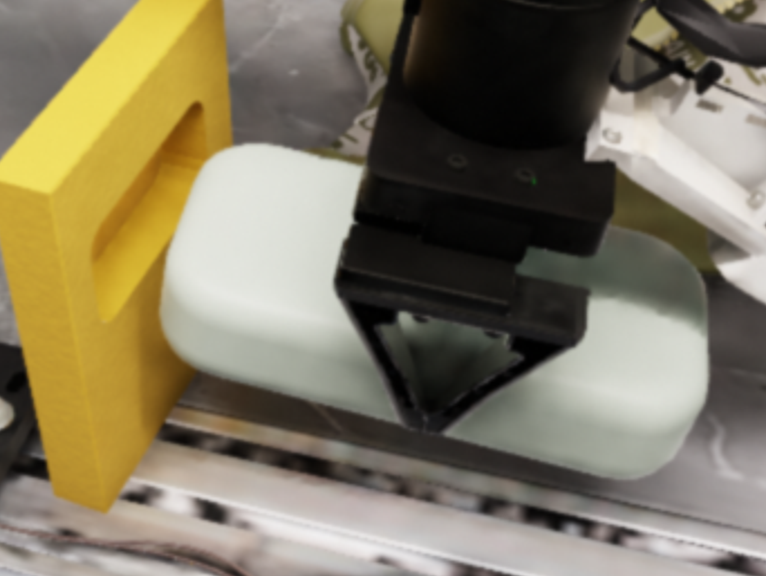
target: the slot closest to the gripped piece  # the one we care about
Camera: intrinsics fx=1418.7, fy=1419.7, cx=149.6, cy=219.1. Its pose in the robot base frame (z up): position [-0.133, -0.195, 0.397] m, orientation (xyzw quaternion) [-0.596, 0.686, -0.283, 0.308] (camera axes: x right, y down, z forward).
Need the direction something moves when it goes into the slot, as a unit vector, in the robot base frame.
[0.54, 0.84, 0.00]

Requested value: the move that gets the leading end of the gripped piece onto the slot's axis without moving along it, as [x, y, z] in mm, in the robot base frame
[2.5, -1.6, 8.1]

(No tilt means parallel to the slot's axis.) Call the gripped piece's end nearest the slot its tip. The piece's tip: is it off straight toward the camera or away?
Toward, by 15°.

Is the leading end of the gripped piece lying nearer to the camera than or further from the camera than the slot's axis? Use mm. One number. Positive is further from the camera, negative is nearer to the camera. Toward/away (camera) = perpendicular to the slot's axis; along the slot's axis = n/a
+3.6

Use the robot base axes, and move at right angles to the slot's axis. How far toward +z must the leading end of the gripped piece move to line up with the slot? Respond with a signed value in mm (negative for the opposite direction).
+8.1

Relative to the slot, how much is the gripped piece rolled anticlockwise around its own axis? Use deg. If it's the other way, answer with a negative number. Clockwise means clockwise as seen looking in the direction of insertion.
-1
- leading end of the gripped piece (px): (177, 239)
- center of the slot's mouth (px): (153, 209)
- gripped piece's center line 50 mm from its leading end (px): (322, 275)
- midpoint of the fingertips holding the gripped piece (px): (438, 324)
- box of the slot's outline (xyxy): [87, 89, 209, 335]
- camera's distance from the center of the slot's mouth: 48.1 cm
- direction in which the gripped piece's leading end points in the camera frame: [-0.96, -0.24, 0.13]
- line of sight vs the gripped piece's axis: 84°
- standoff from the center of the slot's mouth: 10.0 mm
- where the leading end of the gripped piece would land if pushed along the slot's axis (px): (151, 232)
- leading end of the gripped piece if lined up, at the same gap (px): (180, 215)
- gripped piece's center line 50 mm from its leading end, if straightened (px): (316, 276)
